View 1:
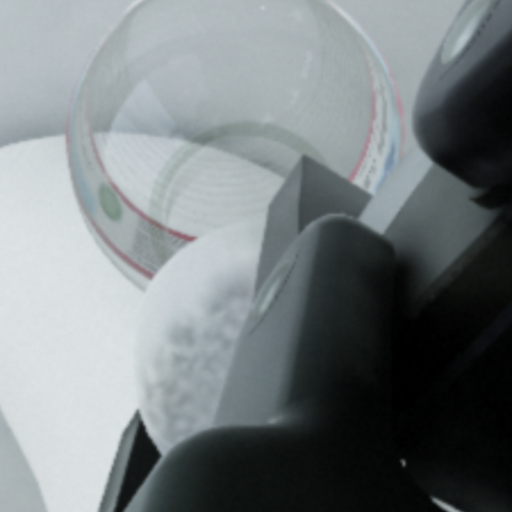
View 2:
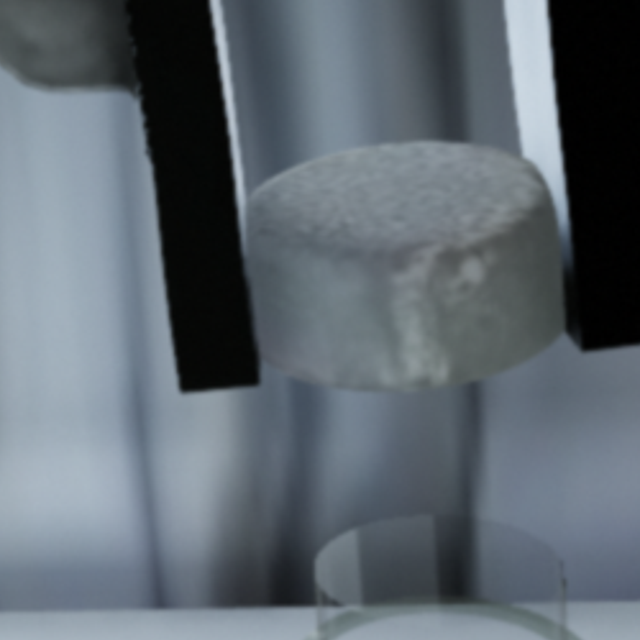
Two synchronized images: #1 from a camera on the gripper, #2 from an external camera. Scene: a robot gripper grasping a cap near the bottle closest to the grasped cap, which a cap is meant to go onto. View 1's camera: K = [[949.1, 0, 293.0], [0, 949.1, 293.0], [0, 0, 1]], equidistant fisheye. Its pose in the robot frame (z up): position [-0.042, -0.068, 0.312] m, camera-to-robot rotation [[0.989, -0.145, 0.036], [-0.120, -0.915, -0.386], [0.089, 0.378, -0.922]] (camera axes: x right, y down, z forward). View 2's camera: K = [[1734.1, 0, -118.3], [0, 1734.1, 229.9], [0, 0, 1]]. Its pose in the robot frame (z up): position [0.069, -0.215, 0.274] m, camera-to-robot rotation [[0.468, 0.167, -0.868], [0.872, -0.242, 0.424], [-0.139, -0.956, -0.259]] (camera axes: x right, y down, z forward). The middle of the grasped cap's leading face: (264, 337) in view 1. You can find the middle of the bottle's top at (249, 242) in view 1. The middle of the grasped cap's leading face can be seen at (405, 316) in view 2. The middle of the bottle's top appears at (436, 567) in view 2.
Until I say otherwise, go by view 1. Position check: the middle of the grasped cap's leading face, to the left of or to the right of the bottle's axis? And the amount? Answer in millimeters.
right, 0.2 mm
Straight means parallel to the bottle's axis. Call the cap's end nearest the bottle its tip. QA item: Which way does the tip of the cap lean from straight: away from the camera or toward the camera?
The tip leans 7° toward the camera.
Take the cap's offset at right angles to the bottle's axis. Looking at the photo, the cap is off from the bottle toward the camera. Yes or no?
No
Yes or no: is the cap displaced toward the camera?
No
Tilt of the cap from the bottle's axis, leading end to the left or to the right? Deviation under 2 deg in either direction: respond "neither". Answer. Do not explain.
left
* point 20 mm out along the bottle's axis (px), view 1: (257, 300)
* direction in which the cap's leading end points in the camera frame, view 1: [-0.17, -0.47, 0.87]
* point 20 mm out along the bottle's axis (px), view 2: (423, 367)
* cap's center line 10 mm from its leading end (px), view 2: (393, 214)
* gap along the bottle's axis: 25.5 mm
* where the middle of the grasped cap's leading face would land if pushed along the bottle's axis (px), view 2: (421, 574)
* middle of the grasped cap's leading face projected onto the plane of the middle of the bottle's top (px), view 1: (253, 256)
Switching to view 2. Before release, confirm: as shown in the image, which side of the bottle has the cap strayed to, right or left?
Left
